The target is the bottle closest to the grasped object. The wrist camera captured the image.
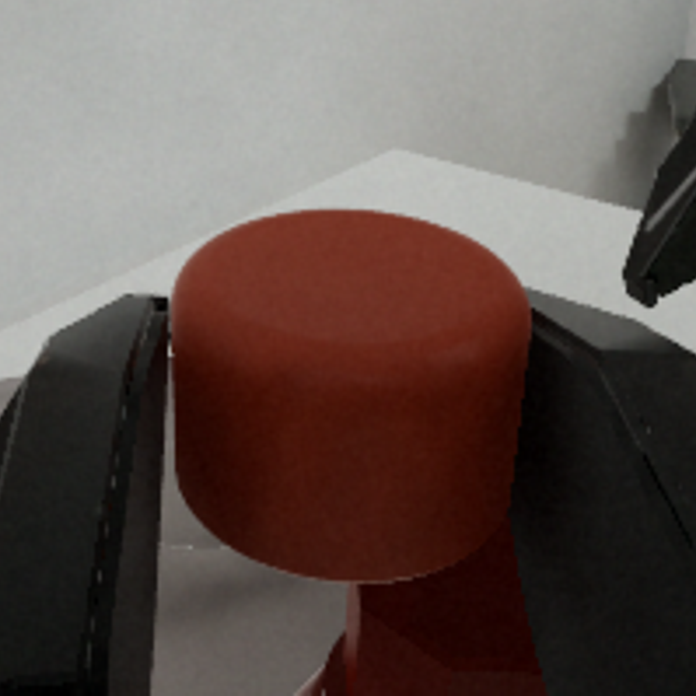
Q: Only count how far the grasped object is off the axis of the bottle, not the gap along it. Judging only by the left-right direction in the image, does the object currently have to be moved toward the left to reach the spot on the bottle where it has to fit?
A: No
